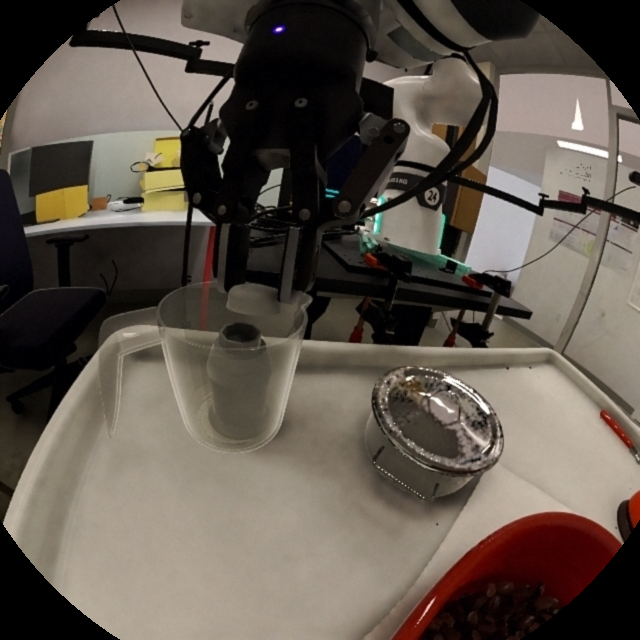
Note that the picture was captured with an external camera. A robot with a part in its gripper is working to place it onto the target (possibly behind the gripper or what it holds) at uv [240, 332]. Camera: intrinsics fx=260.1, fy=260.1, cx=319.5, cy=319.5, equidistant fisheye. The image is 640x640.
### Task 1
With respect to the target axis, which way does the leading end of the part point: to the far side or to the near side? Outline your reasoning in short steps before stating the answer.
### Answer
If it were straight, the part would be seen about 65° from end-on
It's seen about 76° from end-on
Its back end leans 76 - 65 = 11° to the far side, so its leading end points to the near side
Answer: near side

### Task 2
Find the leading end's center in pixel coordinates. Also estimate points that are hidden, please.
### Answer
(254, 307)

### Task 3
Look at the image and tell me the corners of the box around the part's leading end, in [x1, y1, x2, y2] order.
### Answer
[226, 301, 281, 315]

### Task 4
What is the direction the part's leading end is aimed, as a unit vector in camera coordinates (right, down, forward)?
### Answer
[-0.15, 0.95, 0.26]

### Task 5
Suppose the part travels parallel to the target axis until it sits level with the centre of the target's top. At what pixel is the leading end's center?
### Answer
(252, 331)

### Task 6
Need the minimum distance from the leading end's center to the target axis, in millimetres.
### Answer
6.7 mm
